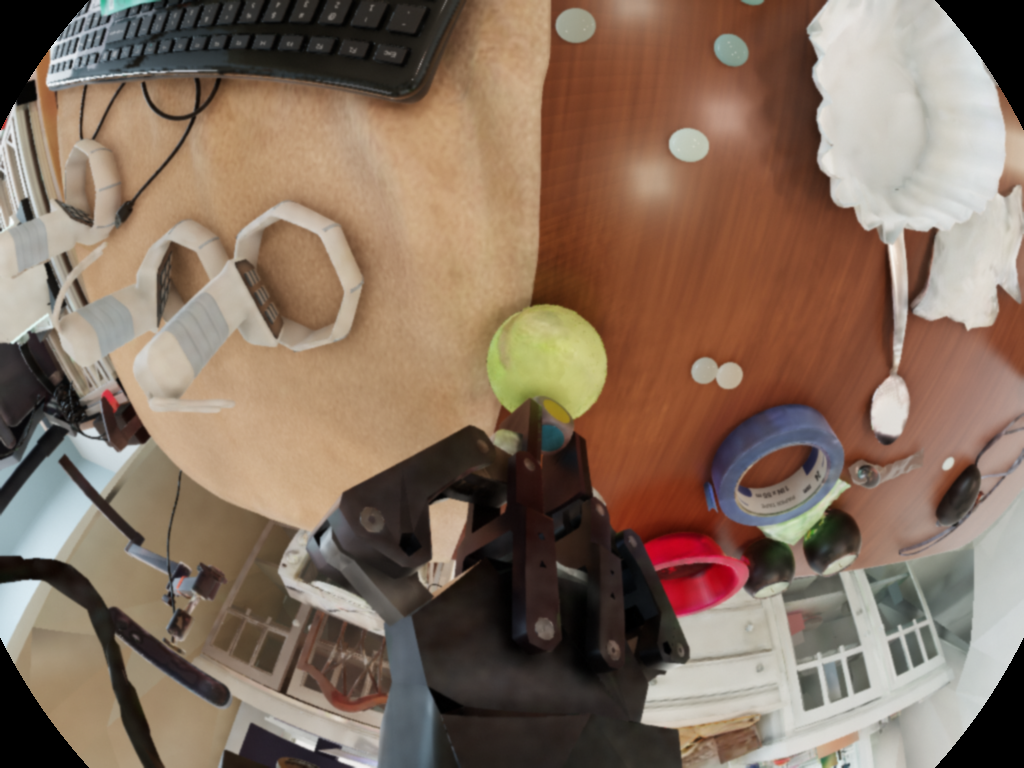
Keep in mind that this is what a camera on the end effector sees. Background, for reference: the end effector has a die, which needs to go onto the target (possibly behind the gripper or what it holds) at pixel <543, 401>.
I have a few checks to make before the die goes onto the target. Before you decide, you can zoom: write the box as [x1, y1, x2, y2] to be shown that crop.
[490, 380, 590, 480]
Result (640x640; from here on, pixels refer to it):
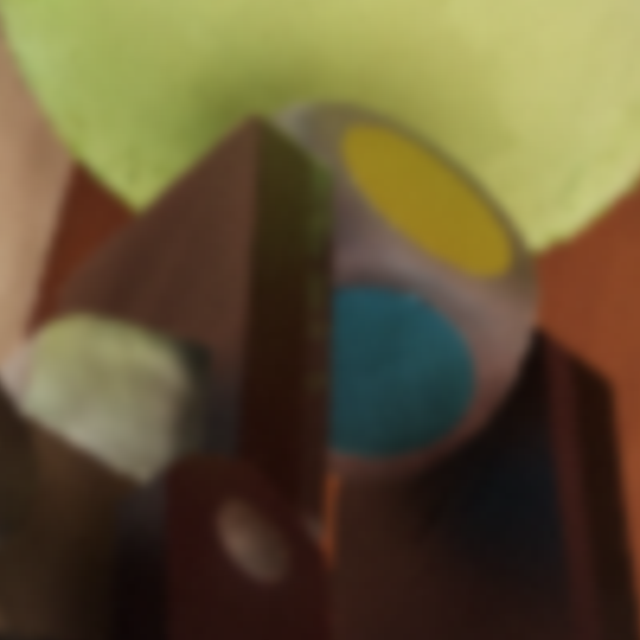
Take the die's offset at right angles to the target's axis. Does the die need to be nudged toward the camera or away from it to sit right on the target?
Toward it
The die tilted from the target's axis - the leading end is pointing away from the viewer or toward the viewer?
Away
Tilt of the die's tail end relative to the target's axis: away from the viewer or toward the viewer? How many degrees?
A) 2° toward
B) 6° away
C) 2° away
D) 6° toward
D
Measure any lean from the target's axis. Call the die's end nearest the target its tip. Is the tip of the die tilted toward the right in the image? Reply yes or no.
no
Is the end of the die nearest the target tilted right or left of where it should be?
left
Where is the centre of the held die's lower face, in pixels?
[339, 216]
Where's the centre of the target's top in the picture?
[339, 140]
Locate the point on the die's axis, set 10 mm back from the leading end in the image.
[345, 295]
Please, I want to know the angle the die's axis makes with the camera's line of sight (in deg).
34
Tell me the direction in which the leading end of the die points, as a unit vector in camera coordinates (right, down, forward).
[0.02, -0.50, 0.87]
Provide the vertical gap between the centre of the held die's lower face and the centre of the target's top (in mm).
3.1
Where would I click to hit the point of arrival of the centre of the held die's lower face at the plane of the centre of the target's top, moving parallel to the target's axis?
[341, 190]
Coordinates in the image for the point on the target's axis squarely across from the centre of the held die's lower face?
[337, 166]
